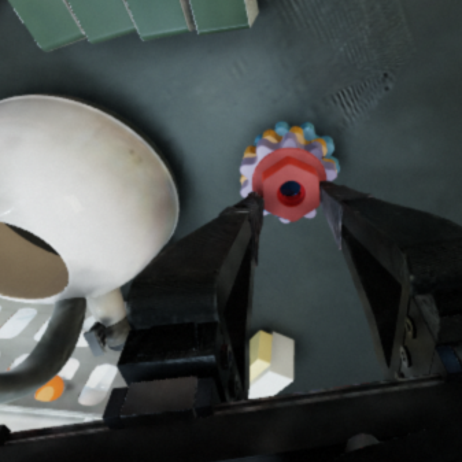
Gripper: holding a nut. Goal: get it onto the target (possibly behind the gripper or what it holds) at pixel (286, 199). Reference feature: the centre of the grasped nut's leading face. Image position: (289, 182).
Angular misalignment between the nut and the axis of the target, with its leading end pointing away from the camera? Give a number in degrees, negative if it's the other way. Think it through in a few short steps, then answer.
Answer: If it were straight, the nut would be seen about 33° from end-on
It's seen about 22° from end-on
Its rear end leans 33 - 22 = 11° closer to the camera, so its leading end points farther from the camera
Answer: 11
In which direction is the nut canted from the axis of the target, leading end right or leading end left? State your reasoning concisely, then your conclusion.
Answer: Leading end at (289, 182)
10 mm back along its center line: (291, 191)
If it were straight, that would be at (288, 195)
The difference has a component of 1.9 px right
At about 2.29 px/mm, that's 1.9 / 2.29 = 0.8 mm
Its rear end leans asin(0.8 / 10) = 5° that way, so its leading end points left
Answer: Left
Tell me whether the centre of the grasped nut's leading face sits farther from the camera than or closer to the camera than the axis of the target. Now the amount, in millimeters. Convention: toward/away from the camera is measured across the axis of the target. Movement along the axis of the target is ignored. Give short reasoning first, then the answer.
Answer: Leading end at (289, 182), target at (286, 199)
Gap along the axis ≈ 5.7 mm
Pushed straight on, it lands at (289, 176)
Its miss has a component of 23.4 px closer to the camera
Scale that way ≈ 1.7 px/mm
Offset = 23.4 / 1.7 = 13.8 mm
Answer: Closer, 13.8 mm
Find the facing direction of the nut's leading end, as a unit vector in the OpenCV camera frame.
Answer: [-0.07, -0.38, 0.92]
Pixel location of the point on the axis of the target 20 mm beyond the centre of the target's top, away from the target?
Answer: (284, 225)
